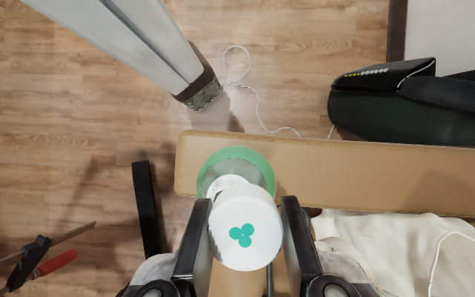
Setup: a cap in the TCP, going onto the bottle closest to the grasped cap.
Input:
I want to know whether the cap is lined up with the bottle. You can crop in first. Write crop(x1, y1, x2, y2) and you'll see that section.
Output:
crop(170, 140, 300, 270)
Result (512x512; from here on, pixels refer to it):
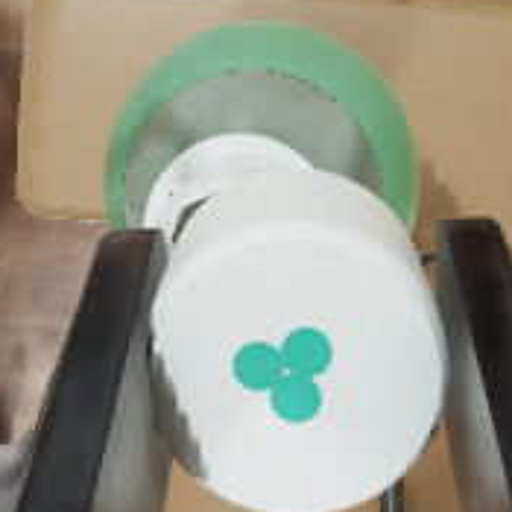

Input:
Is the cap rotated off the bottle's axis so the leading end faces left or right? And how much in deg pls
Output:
Left, 2 degrees

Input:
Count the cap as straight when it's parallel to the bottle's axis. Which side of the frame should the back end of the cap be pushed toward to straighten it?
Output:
Left

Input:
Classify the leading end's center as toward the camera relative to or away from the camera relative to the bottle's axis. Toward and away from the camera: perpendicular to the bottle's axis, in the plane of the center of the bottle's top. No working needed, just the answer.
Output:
Toward

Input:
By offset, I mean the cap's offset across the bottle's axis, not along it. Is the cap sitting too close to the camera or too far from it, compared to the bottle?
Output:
Too close

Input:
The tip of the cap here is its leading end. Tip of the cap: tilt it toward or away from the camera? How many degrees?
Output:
Away, 5°
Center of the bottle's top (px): [227, 264]
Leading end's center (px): [294, 293]
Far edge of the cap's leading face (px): [268, 411]
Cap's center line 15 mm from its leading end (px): [294, 357]
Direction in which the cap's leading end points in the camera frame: [0.03, -0.12, 0.99]
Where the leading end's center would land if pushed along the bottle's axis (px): [297, 244]
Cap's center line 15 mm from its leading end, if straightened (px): [291, 343]
